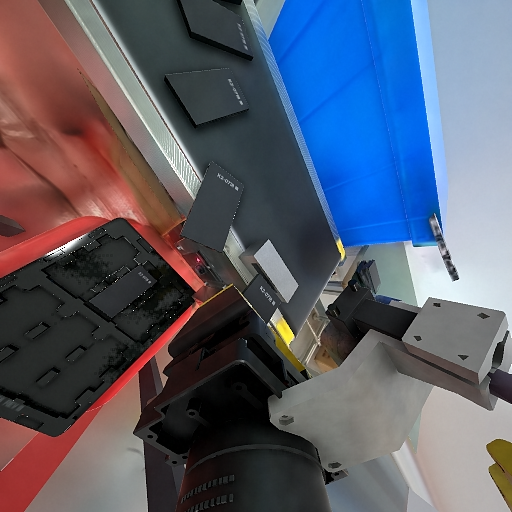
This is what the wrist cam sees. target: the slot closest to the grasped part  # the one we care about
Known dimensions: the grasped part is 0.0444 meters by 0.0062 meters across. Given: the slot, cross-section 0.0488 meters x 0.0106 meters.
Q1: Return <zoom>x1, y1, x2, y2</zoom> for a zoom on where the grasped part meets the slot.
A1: <zoom>220, 240, 320, 340</zoom>
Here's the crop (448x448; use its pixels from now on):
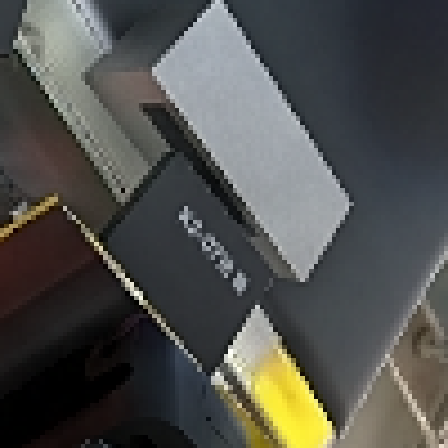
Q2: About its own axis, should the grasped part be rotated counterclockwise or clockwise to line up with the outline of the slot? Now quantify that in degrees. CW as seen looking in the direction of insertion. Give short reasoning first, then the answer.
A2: Across its leading end, its midline runs from [171, 150] to [269, 272]
Matched to the slot, that would run from [177, 149] to [262, 271]
So it's rolled about 6° counterclockwise
So: Clockwise, 6°
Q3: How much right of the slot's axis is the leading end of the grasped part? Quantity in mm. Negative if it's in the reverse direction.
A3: 10.5
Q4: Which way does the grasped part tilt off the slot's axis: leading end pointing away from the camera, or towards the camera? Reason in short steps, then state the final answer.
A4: If it were straight, the grasped part would be seen about 66° from end-on
It's seen about 62° from end-on
Its back end leans 66 - 62 = 4° towards the camera, so its leading end points away from the camera
So: Away
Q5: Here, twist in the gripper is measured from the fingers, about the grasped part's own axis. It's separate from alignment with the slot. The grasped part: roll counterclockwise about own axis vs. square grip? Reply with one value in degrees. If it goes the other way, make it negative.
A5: 1
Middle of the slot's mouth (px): [201, 173]
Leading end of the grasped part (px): [221, 213]
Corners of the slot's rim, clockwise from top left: [138, 104], [163, 104], [260, 238], [233, 233]
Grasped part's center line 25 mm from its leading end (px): [168, 289]
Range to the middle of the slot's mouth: 19.6 cm
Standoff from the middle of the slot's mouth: 5.5 mm
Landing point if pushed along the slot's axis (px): [233, 197]
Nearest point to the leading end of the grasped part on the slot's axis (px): [189, 188]
